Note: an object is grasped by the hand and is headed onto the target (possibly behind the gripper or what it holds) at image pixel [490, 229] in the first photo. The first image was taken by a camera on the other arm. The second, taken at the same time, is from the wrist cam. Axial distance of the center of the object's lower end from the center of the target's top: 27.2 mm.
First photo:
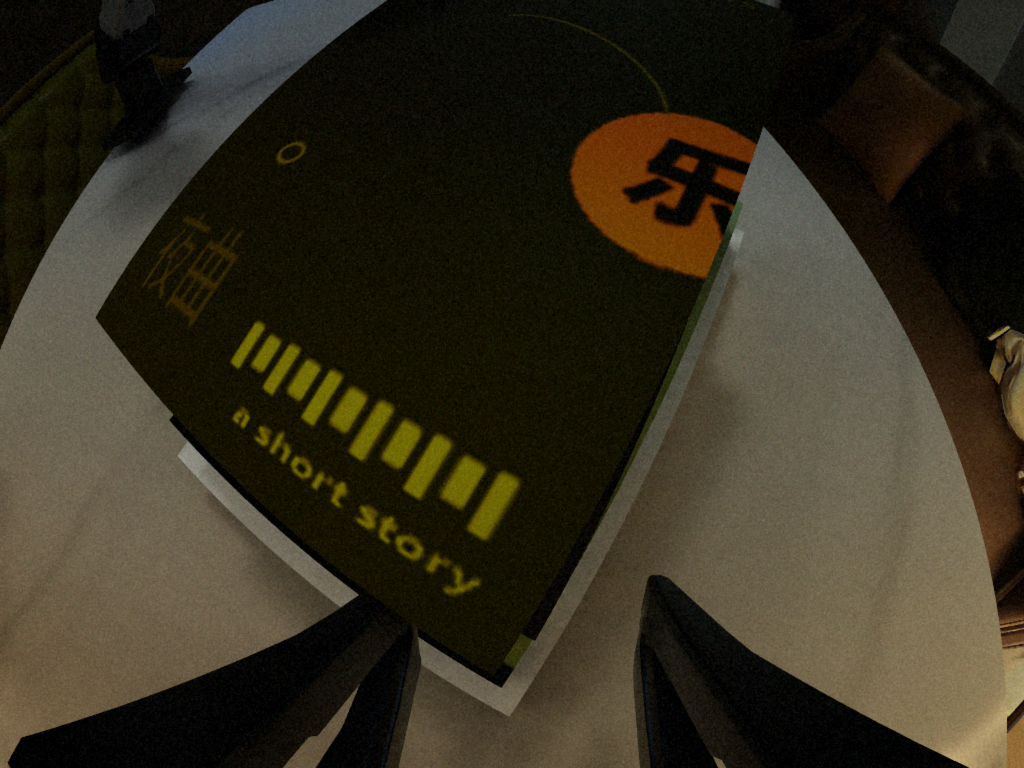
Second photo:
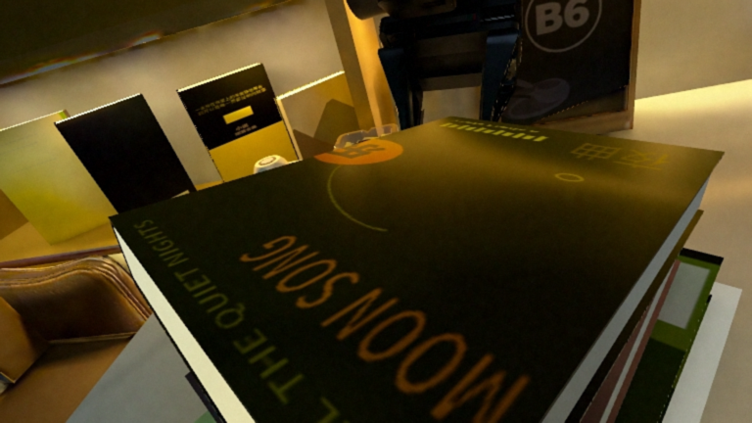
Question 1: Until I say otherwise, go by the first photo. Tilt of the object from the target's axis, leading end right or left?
right

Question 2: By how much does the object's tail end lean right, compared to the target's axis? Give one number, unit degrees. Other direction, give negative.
-9

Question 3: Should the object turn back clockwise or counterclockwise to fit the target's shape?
counterclockwise

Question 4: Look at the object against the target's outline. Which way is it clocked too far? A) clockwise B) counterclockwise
A

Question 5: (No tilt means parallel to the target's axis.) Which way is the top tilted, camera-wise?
Toward the camera.

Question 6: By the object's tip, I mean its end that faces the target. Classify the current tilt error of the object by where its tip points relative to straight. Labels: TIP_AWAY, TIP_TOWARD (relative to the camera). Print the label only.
TIP_AWAY

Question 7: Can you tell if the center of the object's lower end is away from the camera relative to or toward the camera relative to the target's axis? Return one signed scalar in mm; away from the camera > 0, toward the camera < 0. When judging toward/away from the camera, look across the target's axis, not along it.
-0.1
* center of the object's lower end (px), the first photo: [481, 168]
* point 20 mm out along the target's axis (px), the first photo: [488, 185]
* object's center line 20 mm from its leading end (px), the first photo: [468, 121]
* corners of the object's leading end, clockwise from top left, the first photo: [471, 6], [779, 77], [518, 636], [157, 353]
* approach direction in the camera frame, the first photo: [-0.01, 0.48, 0.88]
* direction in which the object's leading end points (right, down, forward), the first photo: [0.14, 0.33, 0.94]
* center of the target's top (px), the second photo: [446, 289]
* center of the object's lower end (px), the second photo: [442, 245]
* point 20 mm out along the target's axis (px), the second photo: [440, 258]
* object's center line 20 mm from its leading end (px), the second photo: [444, 205]
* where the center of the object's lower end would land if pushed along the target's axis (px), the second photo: [451, 289]
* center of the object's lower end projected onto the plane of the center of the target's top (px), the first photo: [484, 230]

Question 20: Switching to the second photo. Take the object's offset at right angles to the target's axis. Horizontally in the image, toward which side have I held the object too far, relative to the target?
The right.

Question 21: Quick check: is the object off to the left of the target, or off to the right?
It's off to the right.
